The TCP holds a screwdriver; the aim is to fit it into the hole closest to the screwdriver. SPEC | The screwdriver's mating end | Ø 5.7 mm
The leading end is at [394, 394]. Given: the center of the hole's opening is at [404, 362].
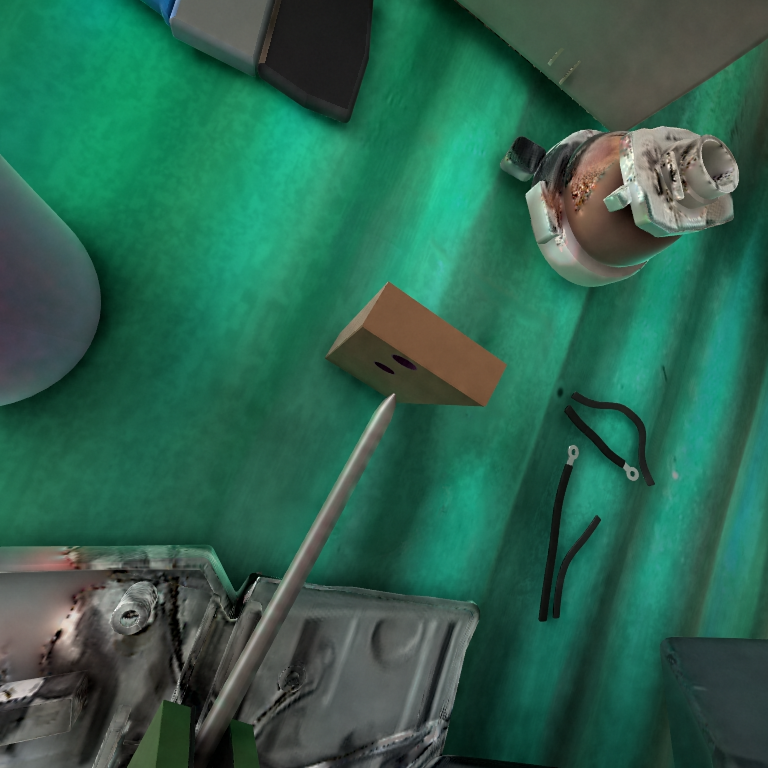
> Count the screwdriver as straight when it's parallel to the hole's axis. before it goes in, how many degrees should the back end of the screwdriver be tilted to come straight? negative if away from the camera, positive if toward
-5°

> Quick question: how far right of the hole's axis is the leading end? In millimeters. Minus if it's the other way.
2

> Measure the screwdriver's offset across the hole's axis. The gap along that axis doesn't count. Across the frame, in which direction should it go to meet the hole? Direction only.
left

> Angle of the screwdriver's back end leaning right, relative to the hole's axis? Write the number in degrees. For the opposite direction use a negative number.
1

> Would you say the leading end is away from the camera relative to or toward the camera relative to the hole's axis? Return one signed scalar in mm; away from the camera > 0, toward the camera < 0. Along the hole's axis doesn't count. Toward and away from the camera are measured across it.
0
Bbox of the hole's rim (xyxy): [392, 355, 416, 369]
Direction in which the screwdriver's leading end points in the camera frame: [0.47, -0.84, 0.27]
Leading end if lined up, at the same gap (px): [388, 390]
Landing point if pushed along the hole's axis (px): [410, 366]
